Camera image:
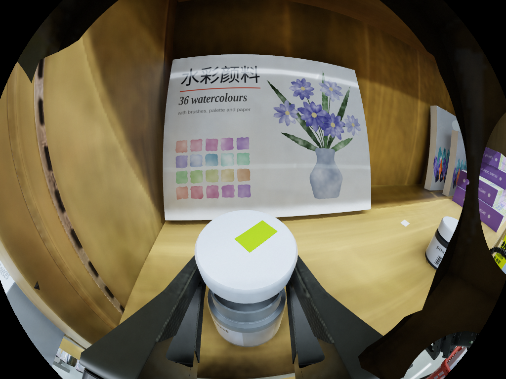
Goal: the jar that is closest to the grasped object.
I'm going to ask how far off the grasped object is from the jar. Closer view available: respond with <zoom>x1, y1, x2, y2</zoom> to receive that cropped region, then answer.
<zoom>180, 180, 340, 340</zoom>
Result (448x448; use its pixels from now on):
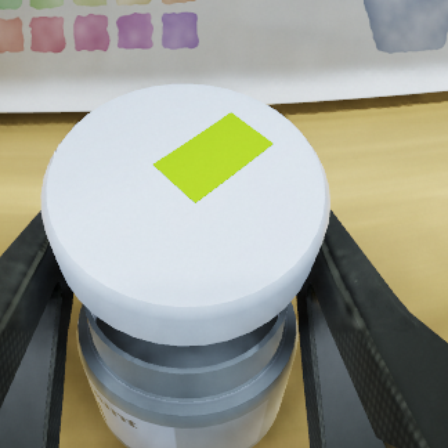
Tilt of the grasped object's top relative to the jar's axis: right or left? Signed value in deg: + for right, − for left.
1
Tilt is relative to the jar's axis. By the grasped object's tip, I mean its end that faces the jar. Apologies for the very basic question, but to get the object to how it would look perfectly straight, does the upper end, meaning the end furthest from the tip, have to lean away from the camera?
Yes
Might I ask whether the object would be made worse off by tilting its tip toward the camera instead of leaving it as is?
No
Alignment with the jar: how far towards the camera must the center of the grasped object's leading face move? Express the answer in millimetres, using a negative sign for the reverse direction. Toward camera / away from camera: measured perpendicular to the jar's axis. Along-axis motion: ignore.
0.7
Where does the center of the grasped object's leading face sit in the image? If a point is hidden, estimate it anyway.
(185, 224)
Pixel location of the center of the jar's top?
(185, 284)
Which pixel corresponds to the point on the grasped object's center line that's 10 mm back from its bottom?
(185, 192)
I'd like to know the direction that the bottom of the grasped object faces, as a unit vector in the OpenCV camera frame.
[-0.03, 0.81, 0.59]
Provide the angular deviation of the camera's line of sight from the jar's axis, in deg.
38 deg
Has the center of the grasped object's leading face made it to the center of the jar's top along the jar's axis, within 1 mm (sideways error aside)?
No
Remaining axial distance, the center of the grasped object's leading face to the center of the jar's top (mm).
17.0 mm
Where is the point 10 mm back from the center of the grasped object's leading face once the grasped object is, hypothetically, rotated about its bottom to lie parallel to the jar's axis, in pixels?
(184, 183)
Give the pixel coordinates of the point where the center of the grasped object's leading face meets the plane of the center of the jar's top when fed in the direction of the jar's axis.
(186, 282)
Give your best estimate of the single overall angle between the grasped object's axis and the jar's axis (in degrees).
12 deg
